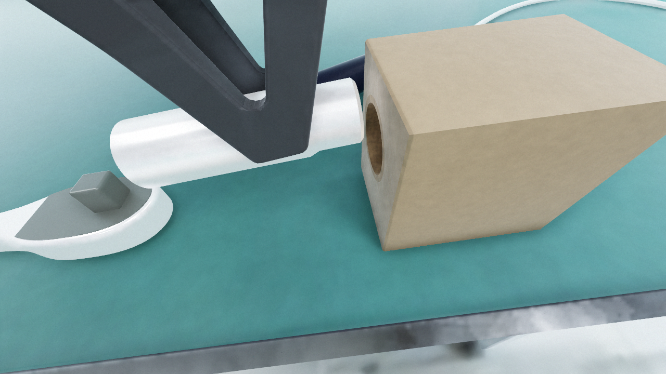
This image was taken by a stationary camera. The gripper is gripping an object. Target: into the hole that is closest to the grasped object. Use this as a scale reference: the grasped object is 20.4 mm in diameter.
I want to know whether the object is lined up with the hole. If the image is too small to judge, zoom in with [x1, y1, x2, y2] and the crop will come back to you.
[120, 0, 440, 320]
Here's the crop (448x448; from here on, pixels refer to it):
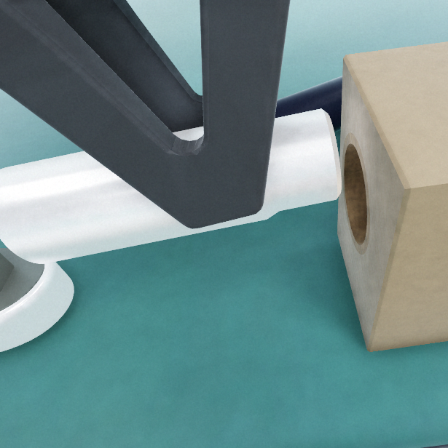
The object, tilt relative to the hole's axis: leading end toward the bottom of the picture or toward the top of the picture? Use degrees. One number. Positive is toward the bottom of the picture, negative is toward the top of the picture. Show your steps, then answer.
Leading end at (333, 155)
50 mm back along its center line: (96, 203)
If it were straight, that would be at (88, 187)
The difference has a component of 16.5 px toward the bottom of the picture
At about 5.08 px/mm, that's 16.5 / 5.08 = 3.2 mm
Its rear end leans asin(3.2 / 50) = 4° that way, so its leading end points toward the top of the picture
Final answer: -4
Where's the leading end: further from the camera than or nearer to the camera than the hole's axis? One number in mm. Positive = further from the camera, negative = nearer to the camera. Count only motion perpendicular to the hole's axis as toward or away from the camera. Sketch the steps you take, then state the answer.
Leading end at (333, 155), hole at (354, 195)
Gap along the axis ≈ 4.1 mm
Pushed straight in, it lands at (352, 152)
Its miss has a component of 2.6 px nearer to the camera
Scale that way ≈ 0.98 px/mm
Offset = 2.6 / 0.98 = 2.7 mm
Final answer: -2.7
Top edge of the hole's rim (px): (349, 143)
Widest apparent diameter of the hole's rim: 102 px
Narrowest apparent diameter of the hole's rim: 21 px
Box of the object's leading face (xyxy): [324, 107, 342, 198]
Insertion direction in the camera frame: [0.99, -0.14, 0.02]
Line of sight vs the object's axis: 83°
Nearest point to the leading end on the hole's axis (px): (335, 198)
